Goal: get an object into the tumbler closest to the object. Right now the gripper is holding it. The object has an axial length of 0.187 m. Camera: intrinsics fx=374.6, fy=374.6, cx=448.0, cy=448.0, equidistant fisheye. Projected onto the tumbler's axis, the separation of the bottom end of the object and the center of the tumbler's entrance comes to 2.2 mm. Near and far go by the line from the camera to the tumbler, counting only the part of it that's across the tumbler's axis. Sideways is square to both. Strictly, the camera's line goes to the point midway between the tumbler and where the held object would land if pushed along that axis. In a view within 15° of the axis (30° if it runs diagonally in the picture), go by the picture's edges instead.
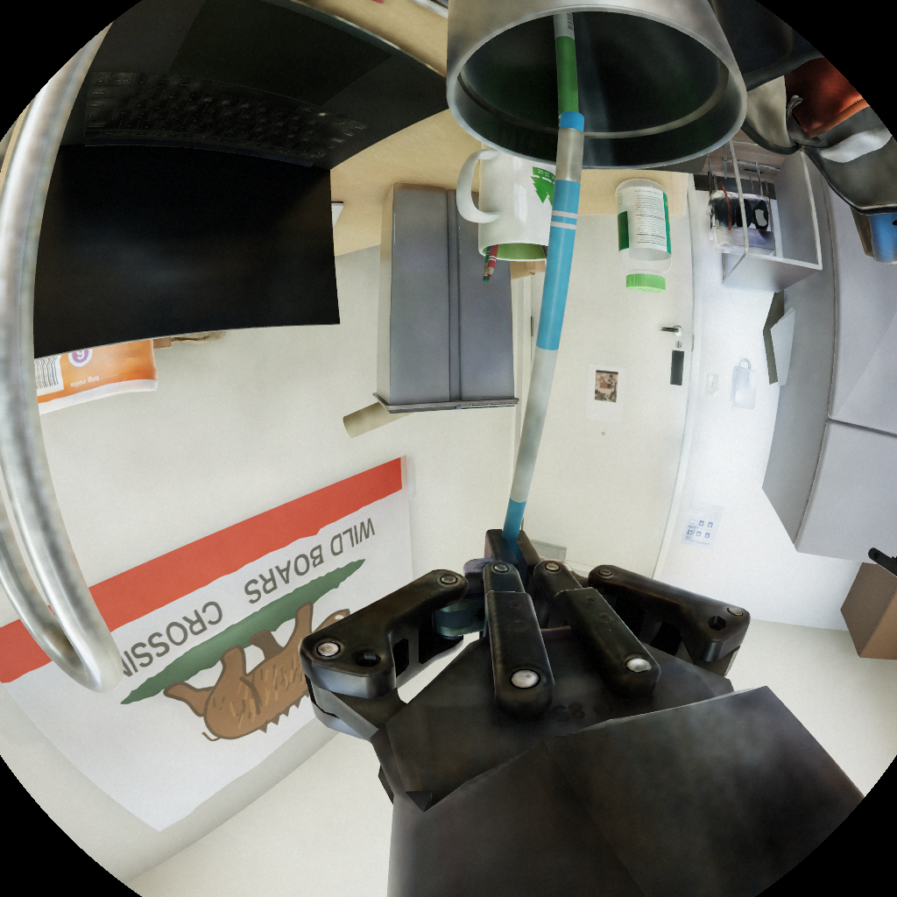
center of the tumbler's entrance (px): [599, 110]
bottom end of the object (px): [572, 113]
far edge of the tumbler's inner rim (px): [603, 168]
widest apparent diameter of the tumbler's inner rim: 287 px
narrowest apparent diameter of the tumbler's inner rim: 154 px
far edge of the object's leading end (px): [573, 116]
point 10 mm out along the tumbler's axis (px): [604, 139]
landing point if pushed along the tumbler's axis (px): [571, 107]
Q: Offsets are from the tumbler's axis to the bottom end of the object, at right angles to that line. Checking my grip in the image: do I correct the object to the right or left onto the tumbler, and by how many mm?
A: Right, 7.3 mm
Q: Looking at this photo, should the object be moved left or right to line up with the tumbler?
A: It should be moved right.
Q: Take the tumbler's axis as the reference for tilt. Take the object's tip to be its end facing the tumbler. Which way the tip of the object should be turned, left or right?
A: It should be turned to the left.
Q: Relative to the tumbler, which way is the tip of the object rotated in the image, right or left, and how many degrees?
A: Right, 9 degrees
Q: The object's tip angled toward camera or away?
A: toward
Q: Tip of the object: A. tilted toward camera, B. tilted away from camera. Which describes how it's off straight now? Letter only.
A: A
